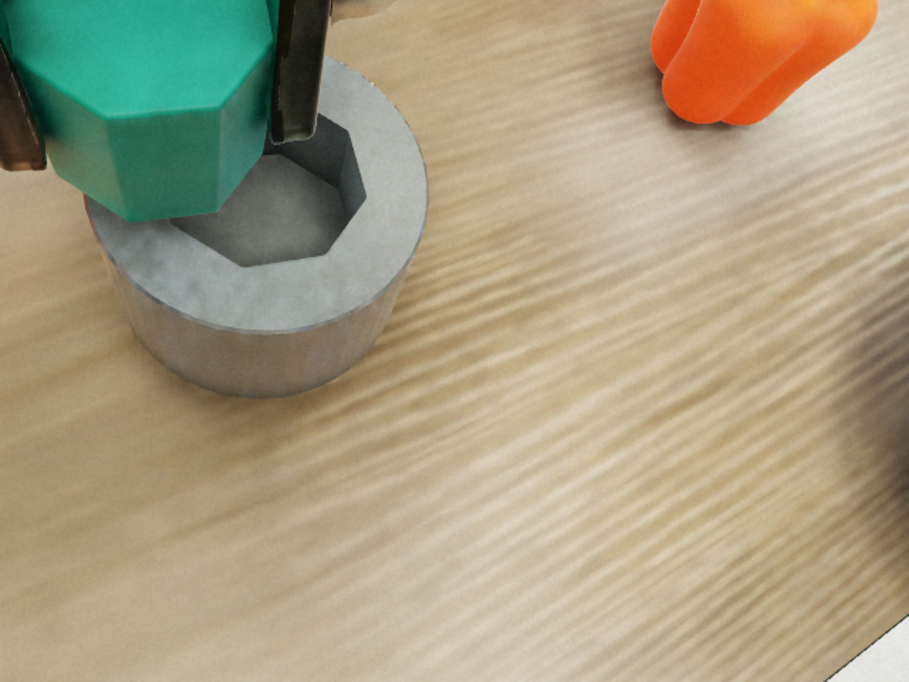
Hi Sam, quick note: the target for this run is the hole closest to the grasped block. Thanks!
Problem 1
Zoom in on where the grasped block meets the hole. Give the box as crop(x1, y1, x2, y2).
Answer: crop(0, 0, 550, 550)
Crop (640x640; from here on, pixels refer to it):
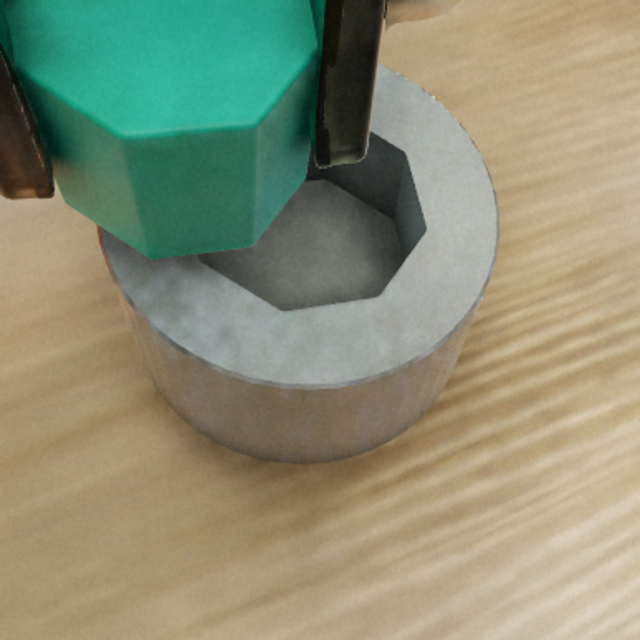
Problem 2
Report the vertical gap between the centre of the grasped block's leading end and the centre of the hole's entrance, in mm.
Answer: 5 mm
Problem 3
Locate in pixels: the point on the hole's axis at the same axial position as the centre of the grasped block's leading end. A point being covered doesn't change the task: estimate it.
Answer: (308, 187)
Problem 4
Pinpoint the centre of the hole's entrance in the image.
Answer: (307, 204)
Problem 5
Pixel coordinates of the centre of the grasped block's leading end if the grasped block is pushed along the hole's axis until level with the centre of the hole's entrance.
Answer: (184, 164)
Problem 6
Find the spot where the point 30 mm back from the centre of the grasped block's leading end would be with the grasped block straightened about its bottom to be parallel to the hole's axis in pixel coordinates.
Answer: (157, 13)
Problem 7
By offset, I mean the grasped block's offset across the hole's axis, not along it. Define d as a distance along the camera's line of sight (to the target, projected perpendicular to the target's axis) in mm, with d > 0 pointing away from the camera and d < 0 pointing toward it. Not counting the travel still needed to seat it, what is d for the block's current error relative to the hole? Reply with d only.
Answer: 8
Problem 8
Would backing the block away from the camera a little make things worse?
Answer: Yes
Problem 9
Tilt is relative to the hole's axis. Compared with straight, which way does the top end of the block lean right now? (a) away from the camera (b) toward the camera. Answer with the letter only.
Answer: b
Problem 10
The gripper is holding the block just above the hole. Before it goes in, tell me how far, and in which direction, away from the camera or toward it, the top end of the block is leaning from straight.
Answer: 8 degrees, toward the camera
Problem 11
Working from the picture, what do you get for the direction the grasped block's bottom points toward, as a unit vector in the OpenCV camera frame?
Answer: [-0.28, 0.21, 0.94]
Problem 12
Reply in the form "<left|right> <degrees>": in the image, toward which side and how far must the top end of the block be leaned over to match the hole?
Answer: left 2
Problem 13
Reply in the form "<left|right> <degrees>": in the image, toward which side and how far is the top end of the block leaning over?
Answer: right 2
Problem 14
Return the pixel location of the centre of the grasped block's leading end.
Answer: (181, 146)
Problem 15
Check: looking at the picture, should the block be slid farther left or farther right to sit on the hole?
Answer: Farther right
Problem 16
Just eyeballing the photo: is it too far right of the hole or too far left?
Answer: It's too far left.
